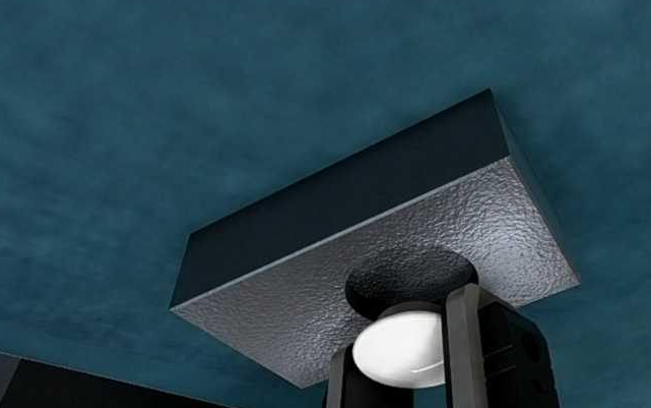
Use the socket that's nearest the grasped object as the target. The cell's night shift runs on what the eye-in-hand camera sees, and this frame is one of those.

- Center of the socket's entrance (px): [412, 288]
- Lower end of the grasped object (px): [415, 326]
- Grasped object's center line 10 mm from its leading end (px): [416, 363]
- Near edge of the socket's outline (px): [408, 245]
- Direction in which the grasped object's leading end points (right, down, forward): [-0.06, -0.66, 0.75]
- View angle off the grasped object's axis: 54°
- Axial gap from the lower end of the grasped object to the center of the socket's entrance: 9.1 mm
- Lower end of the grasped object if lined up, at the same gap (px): [415, 320]
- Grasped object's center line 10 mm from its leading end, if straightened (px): [419, 365]
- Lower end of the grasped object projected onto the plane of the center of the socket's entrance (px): [413, 295]
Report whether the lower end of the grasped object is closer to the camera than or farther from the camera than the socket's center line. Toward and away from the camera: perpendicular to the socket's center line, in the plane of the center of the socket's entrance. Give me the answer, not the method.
Farther
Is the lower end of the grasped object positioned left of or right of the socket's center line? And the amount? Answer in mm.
0.0 mm
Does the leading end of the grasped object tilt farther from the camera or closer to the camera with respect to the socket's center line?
Farther
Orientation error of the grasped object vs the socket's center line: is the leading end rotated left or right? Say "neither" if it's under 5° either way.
neither
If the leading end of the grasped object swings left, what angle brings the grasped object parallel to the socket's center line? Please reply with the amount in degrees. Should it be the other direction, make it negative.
3
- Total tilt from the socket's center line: 5°
